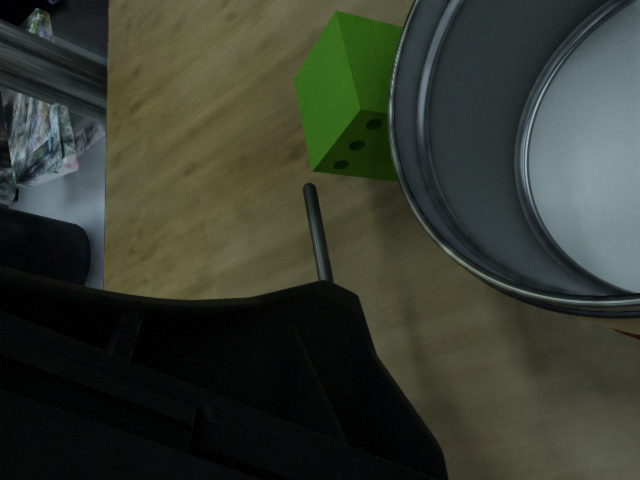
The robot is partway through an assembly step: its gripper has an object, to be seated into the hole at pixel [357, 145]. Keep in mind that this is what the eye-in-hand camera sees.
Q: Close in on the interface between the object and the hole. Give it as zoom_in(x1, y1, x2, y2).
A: zoom_in(210, 90, 410, 290)
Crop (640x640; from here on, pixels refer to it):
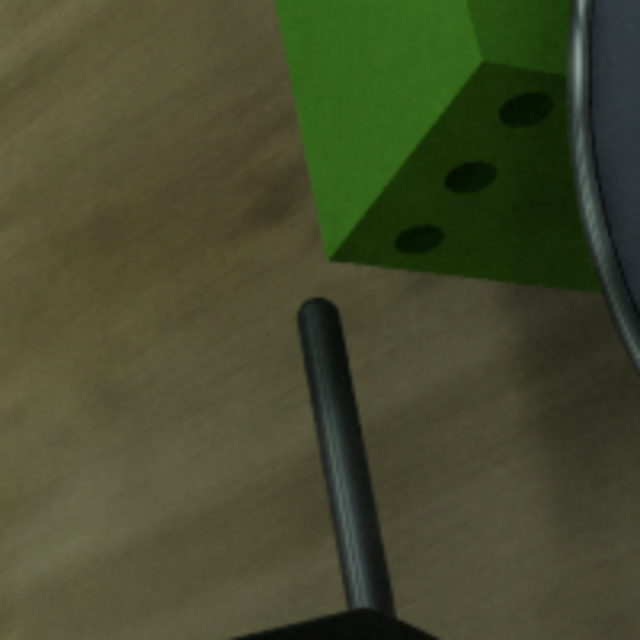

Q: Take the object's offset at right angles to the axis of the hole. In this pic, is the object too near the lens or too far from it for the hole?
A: Too near

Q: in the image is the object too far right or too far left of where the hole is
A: too far left

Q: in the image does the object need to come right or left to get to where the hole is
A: right
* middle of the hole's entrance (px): x=470, y=177
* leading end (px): x=315, y=306
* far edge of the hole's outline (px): x=473, y=192
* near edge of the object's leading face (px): x=312, y=295
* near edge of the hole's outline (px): x=468, y=162
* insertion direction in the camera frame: [-0.17, -0.88, 0.44]
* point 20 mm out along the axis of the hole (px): x=510, y=342
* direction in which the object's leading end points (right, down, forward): [-0.16, -0.89, 0.43]
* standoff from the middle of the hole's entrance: 15 mm
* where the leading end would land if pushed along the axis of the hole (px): x=290, y=176
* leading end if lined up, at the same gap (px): x=501, y=303
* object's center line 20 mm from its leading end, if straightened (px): x=351, y=487
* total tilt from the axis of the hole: 1°
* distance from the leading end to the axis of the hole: 19 mm
